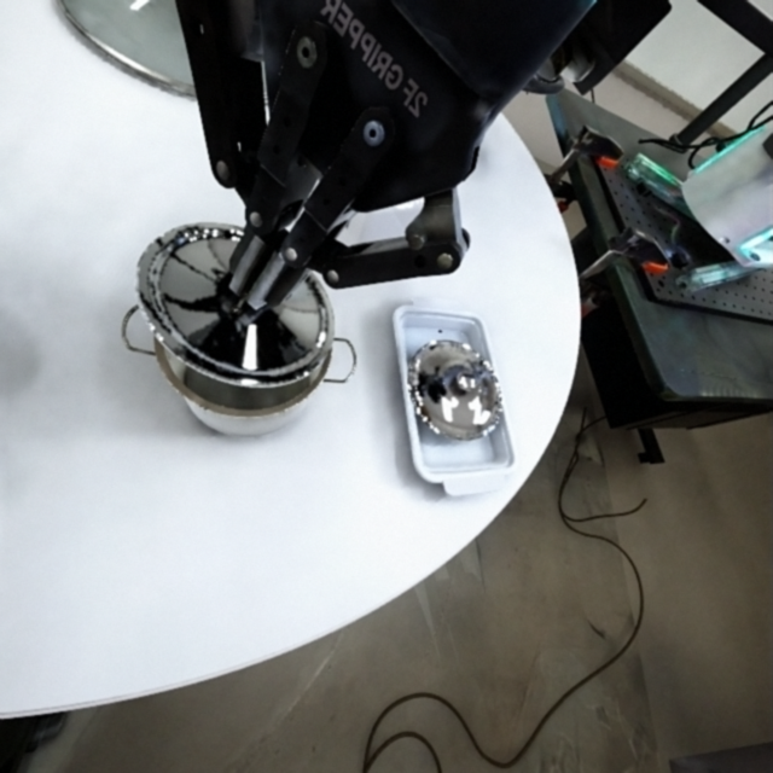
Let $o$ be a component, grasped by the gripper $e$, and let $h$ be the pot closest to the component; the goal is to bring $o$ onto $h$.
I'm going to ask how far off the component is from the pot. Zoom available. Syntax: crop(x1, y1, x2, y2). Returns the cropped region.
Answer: crop(70, 170, 380, 480)
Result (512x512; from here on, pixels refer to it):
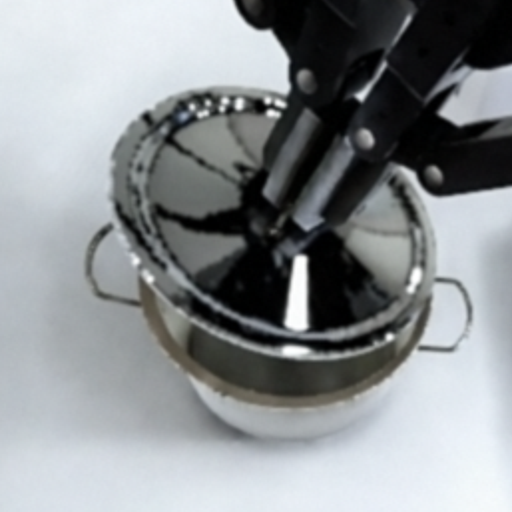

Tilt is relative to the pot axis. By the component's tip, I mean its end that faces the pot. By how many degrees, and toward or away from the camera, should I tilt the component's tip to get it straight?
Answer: 2 degrees, away from the camera.

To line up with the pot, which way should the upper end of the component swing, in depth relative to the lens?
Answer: Toward the lens
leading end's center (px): (295, 218)
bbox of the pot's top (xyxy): [136, 164, 432, 409]
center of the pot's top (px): (298, 277)
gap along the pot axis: 23.6 mm

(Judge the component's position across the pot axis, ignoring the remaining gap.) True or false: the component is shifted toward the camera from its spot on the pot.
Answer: False

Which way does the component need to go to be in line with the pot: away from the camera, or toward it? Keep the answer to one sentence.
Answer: It needs to go toward the camera.

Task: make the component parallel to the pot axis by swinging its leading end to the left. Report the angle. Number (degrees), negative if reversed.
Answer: -14
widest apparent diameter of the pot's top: 297 px
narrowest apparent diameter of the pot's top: 242 px
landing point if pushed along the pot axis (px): (295, 255)
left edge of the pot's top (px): (136, 269)
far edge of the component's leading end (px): (294, 102)
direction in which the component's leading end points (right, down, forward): [-0.56, 0.38, 0.73]
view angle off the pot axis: 29 degrees
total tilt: 15 degrees
